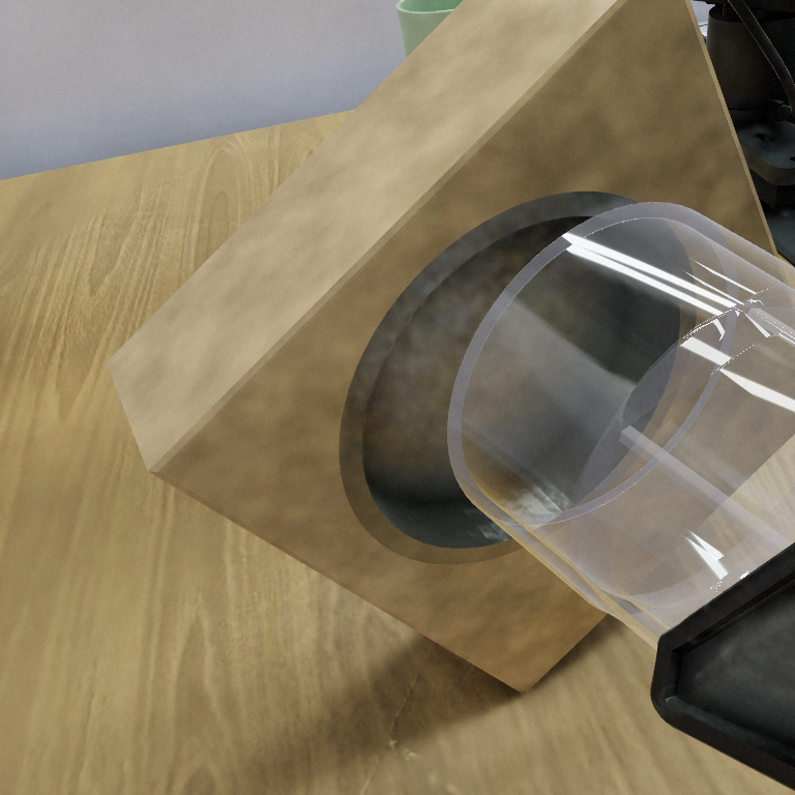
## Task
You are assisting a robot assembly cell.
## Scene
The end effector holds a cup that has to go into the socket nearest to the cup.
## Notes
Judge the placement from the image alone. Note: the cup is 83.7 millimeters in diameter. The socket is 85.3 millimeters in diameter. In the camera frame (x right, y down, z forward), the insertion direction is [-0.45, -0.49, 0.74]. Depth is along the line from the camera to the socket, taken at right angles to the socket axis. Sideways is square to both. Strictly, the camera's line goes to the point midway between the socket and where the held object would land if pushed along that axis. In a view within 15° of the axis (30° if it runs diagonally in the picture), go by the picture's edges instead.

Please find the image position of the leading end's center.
(602,378)

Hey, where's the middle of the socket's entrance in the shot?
(532,399)

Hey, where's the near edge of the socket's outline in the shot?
(414,311)

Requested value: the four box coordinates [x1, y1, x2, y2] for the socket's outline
[362, 216, 679, 548]

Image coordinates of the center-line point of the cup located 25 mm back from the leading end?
(680,434)

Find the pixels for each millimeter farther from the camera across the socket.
2.9

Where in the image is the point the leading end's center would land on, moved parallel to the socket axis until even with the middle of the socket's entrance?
(597,375)

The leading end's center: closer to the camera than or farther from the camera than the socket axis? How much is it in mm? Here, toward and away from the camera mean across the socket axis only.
12.2 mm farther

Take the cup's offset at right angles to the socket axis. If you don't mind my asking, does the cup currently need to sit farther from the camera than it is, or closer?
closer

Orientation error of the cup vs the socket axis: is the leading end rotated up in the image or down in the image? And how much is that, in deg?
1° down

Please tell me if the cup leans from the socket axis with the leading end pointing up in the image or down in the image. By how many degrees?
1° down

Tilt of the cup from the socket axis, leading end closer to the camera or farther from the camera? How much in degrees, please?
0°
